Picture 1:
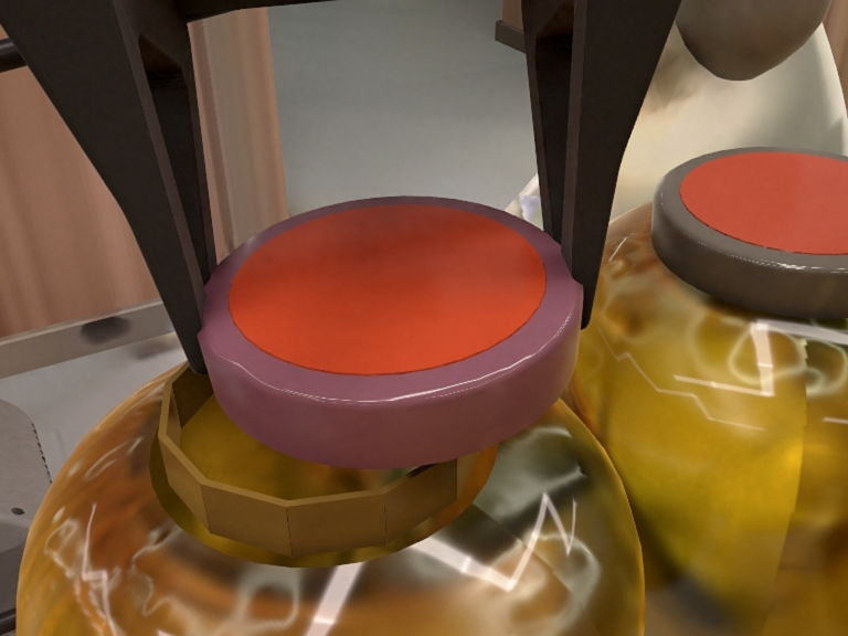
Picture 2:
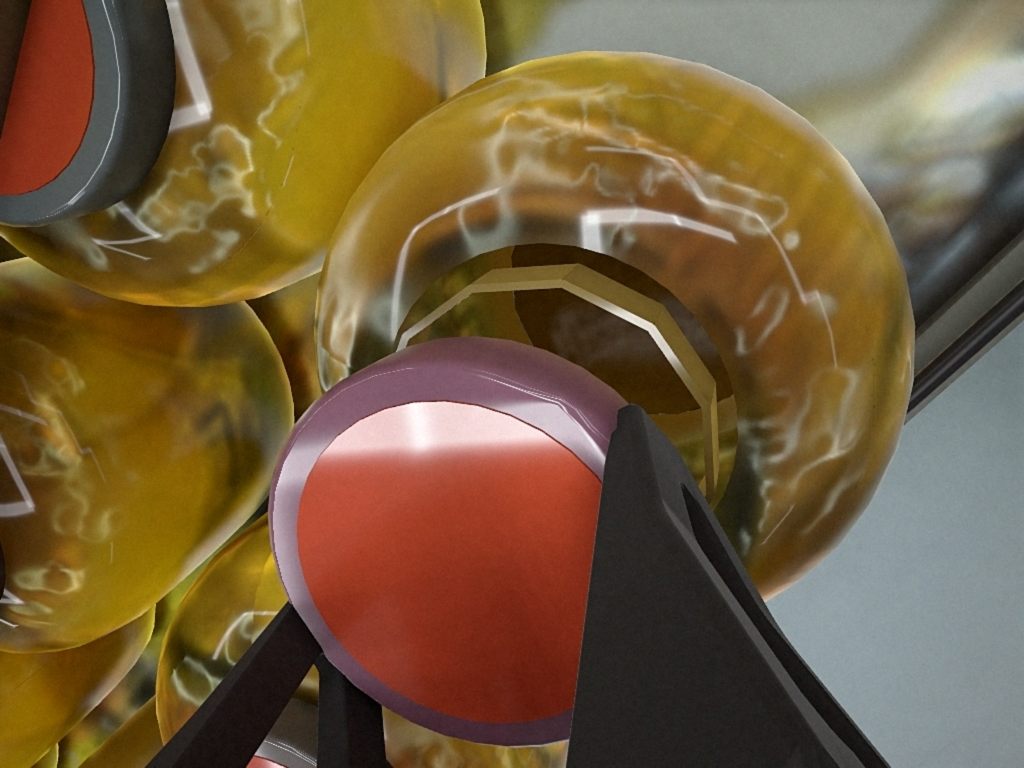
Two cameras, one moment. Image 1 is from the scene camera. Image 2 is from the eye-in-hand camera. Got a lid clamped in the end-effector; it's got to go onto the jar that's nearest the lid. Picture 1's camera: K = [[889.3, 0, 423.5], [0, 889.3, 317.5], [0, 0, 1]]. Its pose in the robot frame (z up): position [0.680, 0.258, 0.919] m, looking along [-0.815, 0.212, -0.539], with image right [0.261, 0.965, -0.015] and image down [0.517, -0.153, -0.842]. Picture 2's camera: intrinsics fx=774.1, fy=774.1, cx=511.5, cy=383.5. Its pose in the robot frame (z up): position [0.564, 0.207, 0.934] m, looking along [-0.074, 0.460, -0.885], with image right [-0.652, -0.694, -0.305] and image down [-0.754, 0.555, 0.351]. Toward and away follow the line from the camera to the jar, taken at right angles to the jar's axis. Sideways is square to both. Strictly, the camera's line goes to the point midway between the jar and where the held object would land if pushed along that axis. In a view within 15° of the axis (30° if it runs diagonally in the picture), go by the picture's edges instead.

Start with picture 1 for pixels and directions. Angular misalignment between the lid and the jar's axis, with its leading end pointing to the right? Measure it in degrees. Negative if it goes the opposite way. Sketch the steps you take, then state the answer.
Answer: Leading end at (393, 341)
10 mm back along its center line: (389, 299)
If it were straight, that would be at (391, 298)
The difference has a component of 2.5 px to the left
At about 5.2 px/mm, that's 2.5 / 5.2 = 0.5 mm
Its rear end leans asin(0.5 / 10) = 3° that way, so its leading end points to the right
=> 3
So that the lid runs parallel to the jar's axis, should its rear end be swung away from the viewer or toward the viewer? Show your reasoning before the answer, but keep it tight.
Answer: Leading end at (393, 341)
10 mm back along its center line: (389, 299)
If it were straight, that would be at (391, 298)
The difference has a component of 0.7 px toward the viewer
At about 2.71 px/mm, that's 0.7 / 2.71 = 0.3 mm
Its rear end leans asin(0.3 / 10) = 2° that way, so its leading end points away from the viewer
=> away
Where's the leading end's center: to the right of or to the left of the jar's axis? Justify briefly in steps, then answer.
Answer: Leading end at (393, 341), jar at (323, 390)
Gap along the axis ≈ 4.8 mm
Pushed straight on, it lands at (394, 361)
Its miss has a component of 72.5 px to the right
Scale that way ≈ 5.09 px/mm
Offset = 72.5 / 5.09 = 14.2 mm
=> right
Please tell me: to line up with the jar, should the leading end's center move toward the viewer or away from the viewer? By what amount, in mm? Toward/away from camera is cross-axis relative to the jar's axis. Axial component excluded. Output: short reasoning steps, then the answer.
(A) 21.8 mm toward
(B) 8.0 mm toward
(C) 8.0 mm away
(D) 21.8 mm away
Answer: Picture 1: leading end at (393, 341), jar at (323, 390)
Picture 2: leading end at (487, 528), jar at (535, 450)
Let g be the gap along the axis, d the offset away from picture 1's camera, and s the offset to the right in picture 1
s ≈ 14.3 mm
In picture 1 it looks 8.2 mm out along the axis: 0.8 g + 0.6 d - 0.03 s = 8.2
In picture 2 it looks 0.5 mm across the axis (right is positive): 0.89 d - 0.46 s = 0.5
Solving: g = 4.8 mm, d = 8.0 mm
=> B
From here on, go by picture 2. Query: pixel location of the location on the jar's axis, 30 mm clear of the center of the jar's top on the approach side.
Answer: (476, 540)
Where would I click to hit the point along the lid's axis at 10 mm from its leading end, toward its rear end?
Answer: (469, 556)
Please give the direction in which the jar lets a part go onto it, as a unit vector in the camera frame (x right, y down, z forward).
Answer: [0.31, -0.35, 0.88]
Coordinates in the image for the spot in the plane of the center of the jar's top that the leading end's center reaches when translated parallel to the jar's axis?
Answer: (496, 515)
